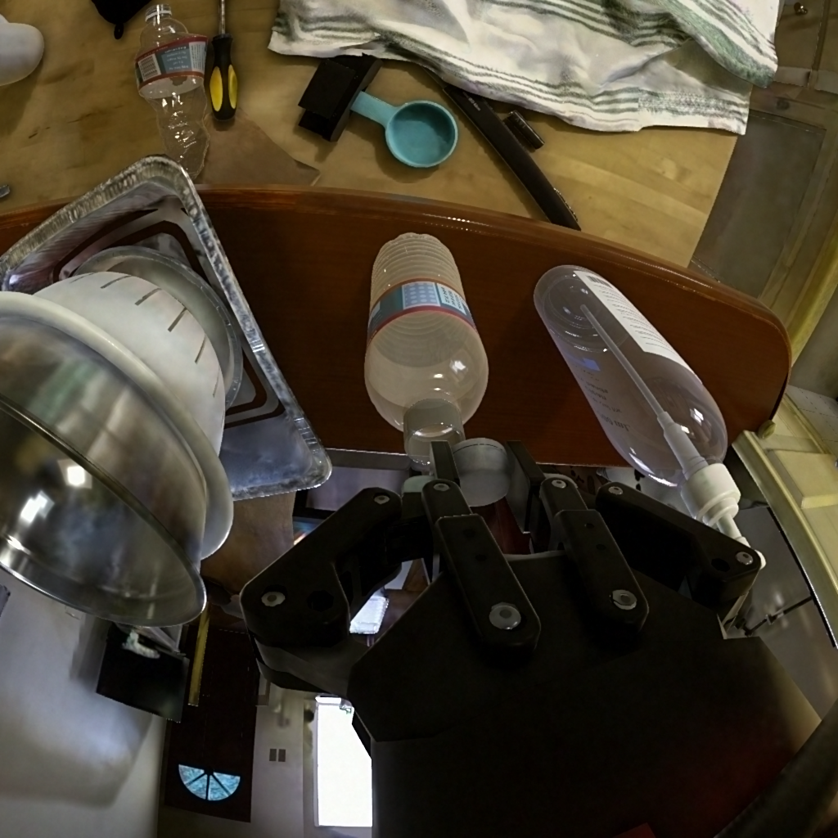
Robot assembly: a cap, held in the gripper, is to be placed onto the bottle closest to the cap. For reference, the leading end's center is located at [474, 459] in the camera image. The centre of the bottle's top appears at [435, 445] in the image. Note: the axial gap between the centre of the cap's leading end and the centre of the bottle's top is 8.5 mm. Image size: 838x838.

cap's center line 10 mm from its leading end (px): [478, 478]
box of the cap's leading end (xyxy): [442, 437, 506, 479]
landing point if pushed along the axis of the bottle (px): [471, 444]
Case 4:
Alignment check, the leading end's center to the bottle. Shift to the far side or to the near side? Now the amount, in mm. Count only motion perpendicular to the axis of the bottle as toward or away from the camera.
3.2 mm to the near side
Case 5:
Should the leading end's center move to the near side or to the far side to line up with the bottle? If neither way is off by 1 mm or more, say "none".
near side
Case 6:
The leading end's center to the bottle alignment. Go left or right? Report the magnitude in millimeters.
15.3 mm left
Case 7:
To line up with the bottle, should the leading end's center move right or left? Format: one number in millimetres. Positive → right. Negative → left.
-15.3
